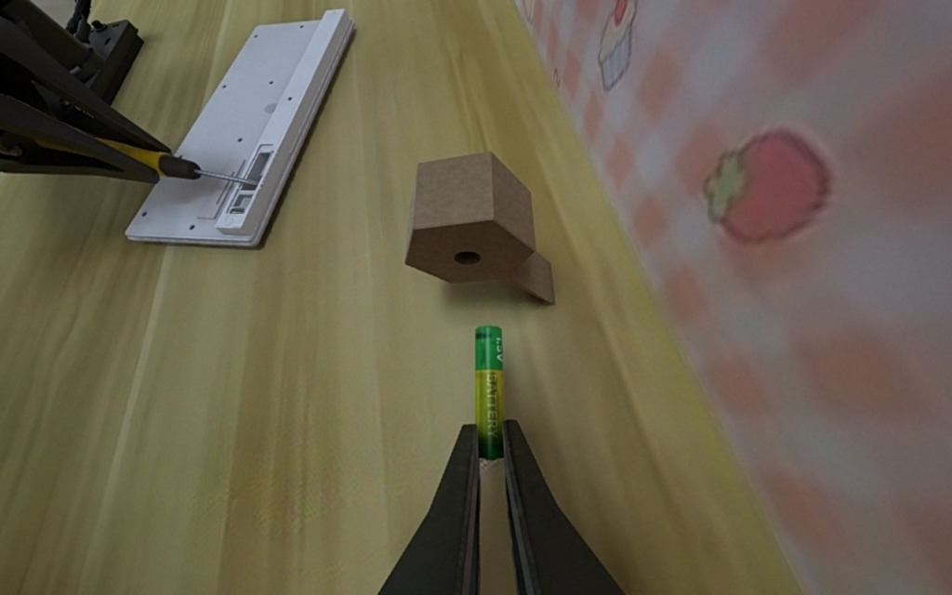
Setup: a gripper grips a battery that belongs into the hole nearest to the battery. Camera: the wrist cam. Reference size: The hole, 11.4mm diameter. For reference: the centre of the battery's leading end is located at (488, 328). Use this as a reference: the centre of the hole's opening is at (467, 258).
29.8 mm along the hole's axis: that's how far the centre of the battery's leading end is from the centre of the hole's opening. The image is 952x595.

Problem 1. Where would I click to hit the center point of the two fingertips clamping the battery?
(489, 432)
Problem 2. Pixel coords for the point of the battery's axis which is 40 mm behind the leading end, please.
(490, 444)
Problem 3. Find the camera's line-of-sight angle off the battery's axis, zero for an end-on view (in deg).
76°
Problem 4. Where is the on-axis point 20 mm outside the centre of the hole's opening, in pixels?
(467, 303)
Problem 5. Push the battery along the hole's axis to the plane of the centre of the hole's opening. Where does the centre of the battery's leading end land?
(486, 260)
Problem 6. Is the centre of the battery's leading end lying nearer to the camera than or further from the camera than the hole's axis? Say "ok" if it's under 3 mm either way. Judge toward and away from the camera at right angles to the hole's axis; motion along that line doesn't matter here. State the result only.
ok
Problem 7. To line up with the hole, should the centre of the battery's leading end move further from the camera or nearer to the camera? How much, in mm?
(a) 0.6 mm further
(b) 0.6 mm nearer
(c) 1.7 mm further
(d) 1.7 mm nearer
d
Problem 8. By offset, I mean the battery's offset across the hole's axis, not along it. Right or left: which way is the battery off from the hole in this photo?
It's off to the right.
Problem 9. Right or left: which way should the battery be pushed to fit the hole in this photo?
It should be pushed to the left.
